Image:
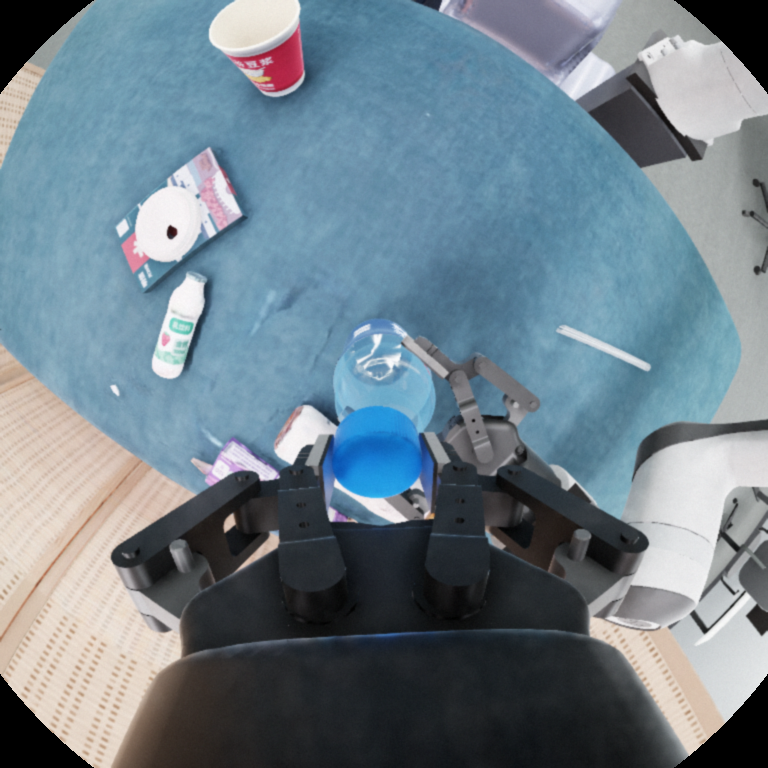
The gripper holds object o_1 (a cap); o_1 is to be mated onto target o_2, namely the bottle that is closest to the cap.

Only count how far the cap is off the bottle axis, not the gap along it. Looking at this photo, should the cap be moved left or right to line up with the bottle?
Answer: It should be moved right.
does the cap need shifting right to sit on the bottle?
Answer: yes
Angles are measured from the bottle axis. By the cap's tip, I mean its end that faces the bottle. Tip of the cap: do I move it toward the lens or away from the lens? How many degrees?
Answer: Away from the lens, 9°
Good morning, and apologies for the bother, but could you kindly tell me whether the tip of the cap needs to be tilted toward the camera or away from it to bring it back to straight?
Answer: Away
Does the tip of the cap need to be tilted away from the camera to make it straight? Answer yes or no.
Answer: yes
